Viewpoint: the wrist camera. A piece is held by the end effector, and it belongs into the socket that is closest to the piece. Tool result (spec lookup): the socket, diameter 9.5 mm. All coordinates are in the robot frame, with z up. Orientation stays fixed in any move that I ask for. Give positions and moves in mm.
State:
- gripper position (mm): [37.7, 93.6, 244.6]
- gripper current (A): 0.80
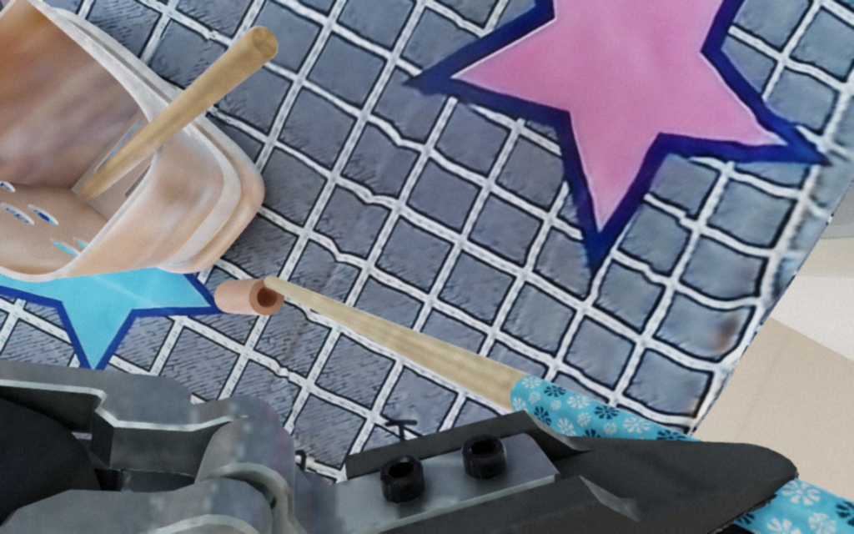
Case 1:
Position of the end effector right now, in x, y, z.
[37.7, 93.6, 244.6]
